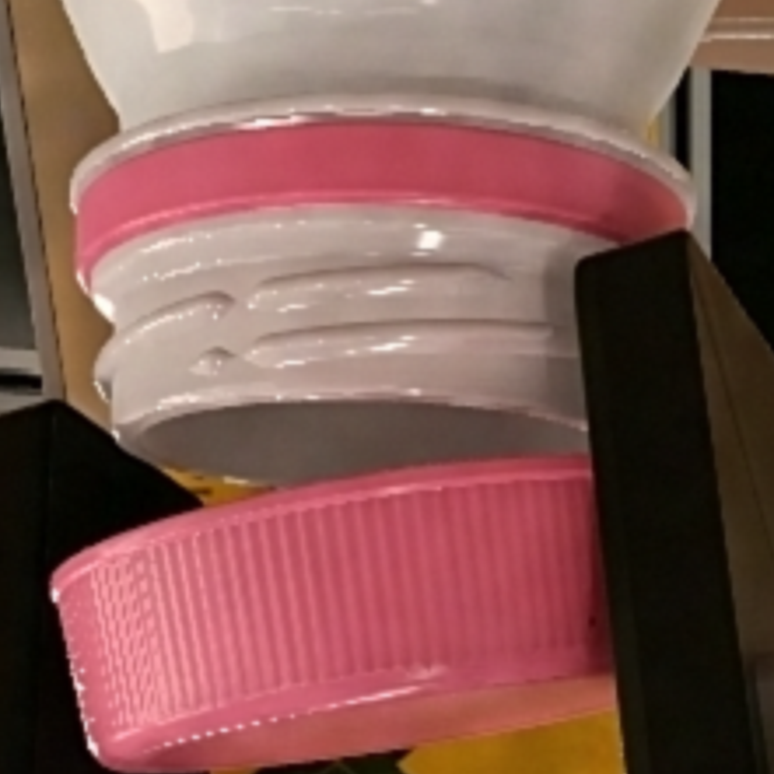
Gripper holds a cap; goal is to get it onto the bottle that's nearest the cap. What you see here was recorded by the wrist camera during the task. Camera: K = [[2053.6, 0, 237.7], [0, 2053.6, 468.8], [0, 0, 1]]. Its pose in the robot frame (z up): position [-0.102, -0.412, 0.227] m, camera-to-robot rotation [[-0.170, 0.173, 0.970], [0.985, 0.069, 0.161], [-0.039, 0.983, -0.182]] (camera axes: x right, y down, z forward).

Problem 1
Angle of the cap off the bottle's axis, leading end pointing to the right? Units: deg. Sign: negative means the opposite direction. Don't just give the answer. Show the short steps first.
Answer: Leading end at (374, 538)
10 mm back along its center line: (399, 695)
If it were straight, that would be at (370, 697)
The difference has a component of 29.5 px to the right
At about 16.13 px/mm, that's 29.5 / 16.13 = 1.8 mm
Its rear end leans asin(1.8 / 10) = 10° that way, so its leading end points to the left
Final answer: -10
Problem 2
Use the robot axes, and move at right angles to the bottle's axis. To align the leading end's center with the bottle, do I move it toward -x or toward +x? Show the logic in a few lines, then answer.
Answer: Move to the right ≈ -0.3 mm, along [-0.23, 0.97, 0.00]
Move further from the camera ≈ 4.7 mm, along [0.97, 0.23, 0.00]
x: -0.3 × -0.23 + 4.7 × 0.97 = 4.6 mm
Final answer: +x
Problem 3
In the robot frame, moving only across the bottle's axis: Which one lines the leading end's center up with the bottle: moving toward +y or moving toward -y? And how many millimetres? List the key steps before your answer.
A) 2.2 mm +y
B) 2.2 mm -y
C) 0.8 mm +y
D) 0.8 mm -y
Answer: Move to the right ≈ -0.3 mm, along [-0.23, 0.97, 0.00]
Move further from the camera ≈ 4.7 mm, along [0.97, 0.23, 0.00]
y: -0.3 × 0.97 + 4.7 × 0.23 = 0.8 mm
Final answer: C
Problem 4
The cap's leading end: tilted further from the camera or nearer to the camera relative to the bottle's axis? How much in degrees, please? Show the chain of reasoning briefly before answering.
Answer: If it were straight, the cap would be seen about 81° from end-on
It's seen about 80° from end-on
Its rear end leans 81 - 80 = 1° nearer to the camera, so its leading end points further from the camera
Final answer: 1° further
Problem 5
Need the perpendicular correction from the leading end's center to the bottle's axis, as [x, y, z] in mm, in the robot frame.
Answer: [4.7, 0.8, 0.0]
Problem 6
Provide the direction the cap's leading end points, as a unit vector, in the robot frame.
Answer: [0.07, -0.17, -0.98]
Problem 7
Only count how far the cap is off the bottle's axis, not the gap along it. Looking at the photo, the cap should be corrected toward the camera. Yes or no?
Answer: No
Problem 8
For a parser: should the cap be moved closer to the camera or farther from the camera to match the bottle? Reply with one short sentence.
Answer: It should be moved farther from the camera.
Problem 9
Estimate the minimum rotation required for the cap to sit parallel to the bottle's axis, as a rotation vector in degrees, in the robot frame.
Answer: [10, 4, 0]
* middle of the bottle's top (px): (372, 451)
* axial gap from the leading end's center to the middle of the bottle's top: 6.5 mm
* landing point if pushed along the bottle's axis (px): (377, 437)
